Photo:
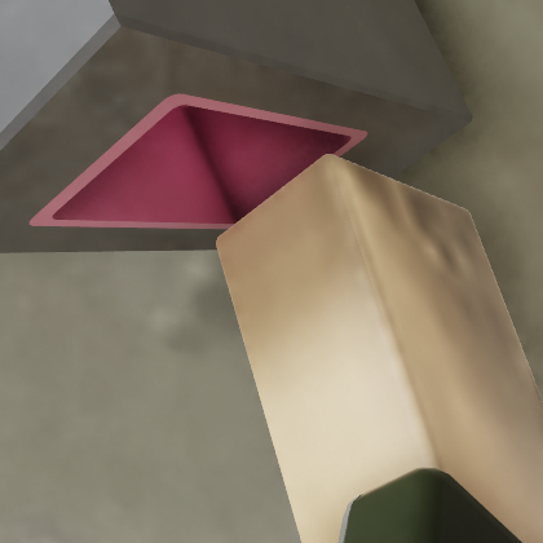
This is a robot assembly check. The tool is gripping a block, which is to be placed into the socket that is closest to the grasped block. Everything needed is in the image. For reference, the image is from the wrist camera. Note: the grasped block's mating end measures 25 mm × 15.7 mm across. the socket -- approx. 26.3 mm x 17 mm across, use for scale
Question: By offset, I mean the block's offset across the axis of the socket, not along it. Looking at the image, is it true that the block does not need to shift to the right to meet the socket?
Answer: Yes
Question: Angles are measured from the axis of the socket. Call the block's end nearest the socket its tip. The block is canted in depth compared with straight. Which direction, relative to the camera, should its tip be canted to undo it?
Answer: Toward the camera
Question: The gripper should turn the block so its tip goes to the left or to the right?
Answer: So the tip goes to the left.
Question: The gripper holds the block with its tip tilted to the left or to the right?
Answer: The tip is tilted to the right.
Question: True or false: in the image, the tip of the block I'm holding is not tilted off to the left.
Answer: True
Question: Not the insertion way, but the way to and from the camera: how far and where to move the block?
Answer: 9.7 mm closer to the camera
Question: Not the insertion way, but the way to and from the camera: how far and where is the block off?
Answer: 9.7 mm too far from the camera
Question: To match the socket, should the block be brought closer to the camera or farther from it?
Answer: Closer
